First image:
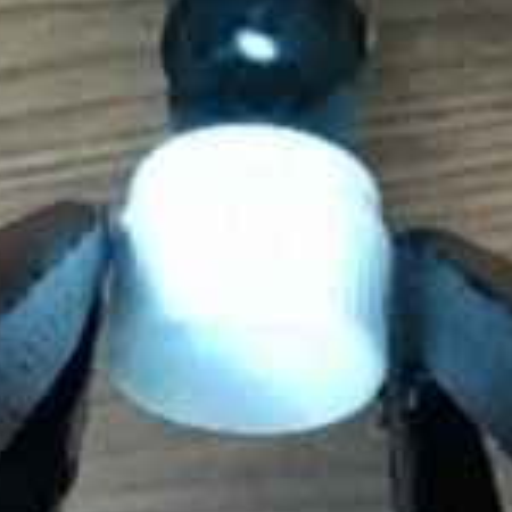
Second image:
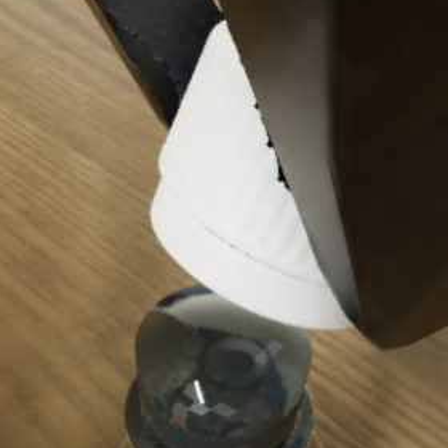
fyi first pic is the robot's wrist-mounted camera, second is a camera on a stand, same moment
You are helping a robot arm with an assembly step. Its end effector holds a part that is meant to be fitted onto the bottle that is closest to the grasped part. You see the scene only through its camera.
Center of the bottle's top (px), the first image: [262, 103]
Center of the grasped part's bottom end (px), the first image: [255, 200]
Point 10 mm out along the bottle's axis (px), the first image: [260, 145]
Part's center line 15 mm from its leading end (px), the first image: [247, 320]
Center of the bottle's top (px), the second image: [224, 344]
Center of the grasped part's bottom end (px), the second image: [264, 254]
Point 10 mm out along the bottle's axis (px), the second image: [227, 291]
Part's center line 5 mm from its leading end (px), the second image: [282, 218]
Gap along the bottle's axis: 14.0 mm
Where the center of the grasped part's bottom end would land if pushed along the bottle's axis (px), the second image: [255, 331]
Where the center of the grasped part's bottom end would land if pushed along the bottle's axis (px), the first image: [258, 137]
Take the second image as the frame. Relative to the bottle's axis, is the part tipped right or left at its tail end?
Right
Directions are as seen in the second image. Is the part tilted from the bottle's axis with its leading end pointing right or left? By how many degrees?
18.3 degrees left
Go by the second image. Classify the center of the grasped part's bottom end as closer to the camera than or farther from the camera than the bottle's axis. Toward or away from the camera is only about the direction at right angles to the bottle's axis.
Farther
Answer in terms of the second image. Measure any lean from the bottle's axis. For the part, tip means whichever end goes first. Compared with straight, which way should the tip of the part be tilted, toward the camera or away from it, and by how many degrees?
Away from the camera, 14.3°
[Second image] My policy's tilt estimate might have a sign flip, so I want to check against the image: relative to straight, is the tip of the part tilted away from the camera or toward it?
The tip is tilted toward the camera.
